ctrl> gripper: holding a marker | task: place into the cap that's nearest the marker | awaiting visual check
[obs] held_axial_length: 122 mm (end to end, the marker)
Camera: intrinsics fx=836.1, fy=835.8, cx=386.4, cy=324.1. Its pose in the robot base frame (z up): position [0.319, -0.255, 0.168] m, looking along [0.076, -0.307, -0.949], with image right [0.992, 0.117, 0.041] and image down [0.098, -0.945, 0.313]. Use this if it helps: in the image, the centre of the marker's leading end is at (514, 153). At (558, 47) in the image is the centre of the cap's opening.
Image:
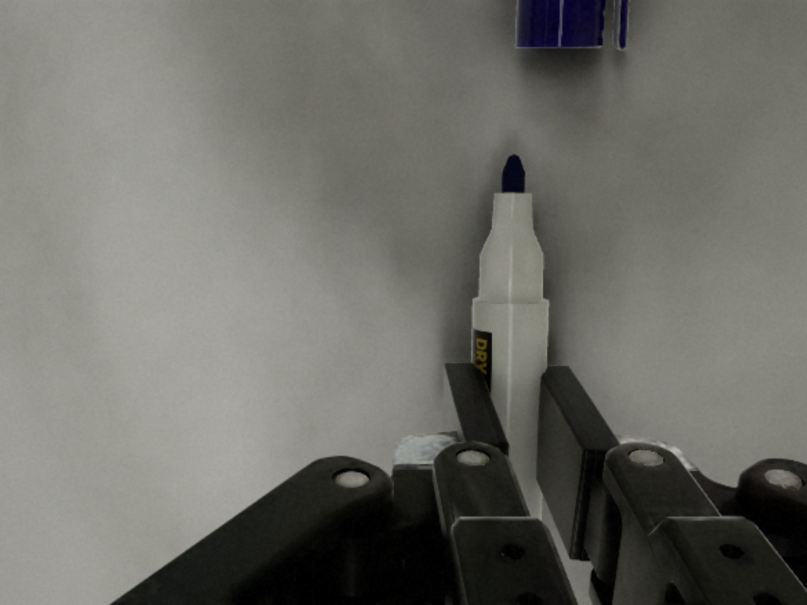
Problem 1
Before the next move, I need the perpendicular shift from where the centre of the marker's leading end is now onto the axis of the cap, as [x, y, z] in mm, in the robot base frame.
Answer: [6.8, 0.9, 3.3]

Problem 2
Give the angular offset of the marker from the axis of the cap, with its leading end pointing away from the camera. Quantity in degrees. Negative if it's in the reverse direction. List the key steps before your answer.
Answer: Leading end at (514, 153)
50 mm back along its center line: (507, 404)
If it were straight, that would be at (505, 391)
The difference has a component of 16.9 px closer to the camera
At about 1.91 px/mm, that's 16.9 / 1.91 = 8.8 mm
Its tail end leans asin(8.8 / 50) = 10° that way, so its leading end points farther from the camera
Answer: 10

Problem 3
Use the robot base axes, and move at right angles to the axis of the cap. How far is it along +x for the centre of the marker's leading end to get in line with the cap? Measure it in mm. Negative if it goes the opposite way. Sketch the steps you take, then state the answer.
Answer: Move right ≈ 7.4 mm, along [0.97, 0.13, 0.21]
Move farther from the camera ≈ -1.8 mm, along [0.21, 0.03, -0.98]
x: 7.4 × 0.97 + -1.8 × 0.21 = 6.8 mm
Answer: 6.8

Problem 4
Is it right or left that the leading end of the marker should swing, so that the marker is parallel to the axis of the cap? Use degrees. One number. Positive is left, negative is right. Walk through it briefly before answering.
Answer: Leading end at (514, 153)
50 mm back along its center line: (507, 404)
If it were straight, that would be at (505, 391)
The difference has a component of 3.5 px right
At about 4.86 px/mm, that's 3.5 / 4.86 = 0.7 mm
Its tail end leans asin(0.7 / 50) = 1° that way, so its leading end points left
Answer: -1

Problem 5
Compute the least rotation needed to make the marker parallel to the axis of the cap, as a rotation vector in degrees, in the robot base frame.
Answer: [10, 1, 1]

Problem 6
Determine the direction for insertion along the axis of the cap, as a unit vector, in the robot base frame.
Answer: [-0.13, 0.99, 0.00]

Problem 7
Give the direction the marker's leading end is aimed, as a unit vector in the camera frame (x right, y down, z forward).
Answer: [0.00, -0.99, -0.15]

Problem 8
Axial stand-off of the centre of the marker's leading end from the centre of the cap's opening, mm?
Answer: 19.5 mm

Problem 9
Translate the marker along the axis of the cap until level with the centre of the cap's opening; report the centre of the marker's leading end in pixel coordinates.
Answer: (517, 48)

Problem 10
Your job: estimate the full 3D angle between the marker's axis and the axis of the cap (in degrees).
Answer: 10°
